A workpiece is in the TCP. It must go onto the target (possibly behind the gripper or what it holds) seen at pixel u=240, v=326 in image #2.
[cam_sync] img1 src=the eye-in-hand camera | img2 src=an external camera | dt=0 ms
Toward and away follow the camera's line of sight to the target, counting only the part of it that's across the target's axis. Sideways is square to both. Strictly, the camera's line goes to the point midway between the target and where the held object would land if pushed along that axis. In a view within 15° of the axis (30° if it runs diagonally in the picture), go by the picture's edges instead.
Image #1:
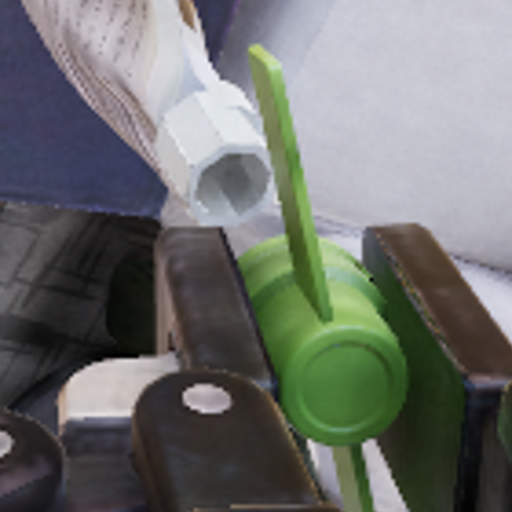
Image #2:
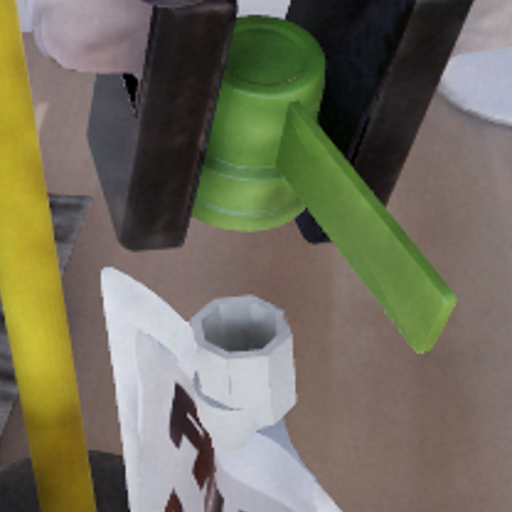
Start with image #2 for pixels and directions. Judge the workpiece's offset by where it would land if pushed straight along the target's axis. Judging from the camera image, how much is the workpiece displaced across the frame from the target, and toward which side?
1.1 mm toward the right

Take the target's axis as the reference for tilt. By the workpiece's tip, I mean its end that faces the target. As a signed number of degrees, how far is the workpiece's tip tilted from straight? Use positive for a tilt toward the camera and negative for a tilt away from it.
-14.9°

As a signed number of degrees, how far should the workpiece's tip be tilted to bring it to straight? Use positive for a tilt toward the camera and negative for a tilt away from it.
+14.9°

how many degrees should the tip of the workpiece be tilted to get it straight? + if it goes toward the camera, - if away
+14.9°

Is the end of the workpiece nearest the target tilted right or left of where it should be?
left

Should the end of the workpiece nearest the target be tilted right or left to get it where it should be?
right

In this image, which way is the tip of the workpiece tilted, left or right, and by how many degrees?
Left, 10.3 degrees

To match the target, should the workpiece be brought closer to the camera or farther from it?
Closer
